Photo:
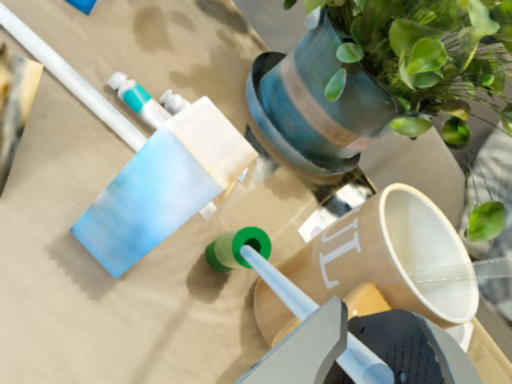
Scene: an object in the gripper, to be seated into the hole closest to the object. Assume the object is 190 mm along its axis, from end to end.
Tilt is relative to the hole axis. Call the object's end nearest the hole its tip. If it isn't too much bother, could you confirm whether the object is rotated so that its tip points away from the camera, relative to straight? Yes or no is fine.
Yes
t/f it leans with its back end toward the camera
true
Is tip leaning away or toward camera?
away
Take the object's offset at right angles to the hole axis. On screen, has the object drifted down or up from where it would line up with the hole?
Down
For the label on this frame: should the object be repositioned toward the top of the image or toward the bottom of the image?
Top
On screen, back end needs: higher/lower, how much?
Higher, 8.8°
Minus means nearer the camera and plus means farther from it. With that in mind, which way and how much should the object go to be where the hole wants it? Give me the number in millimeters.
+5.7 mm
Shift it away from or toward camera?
Away
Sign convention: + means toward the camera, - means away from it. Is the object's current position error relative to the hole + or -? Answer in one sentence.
The error is +.
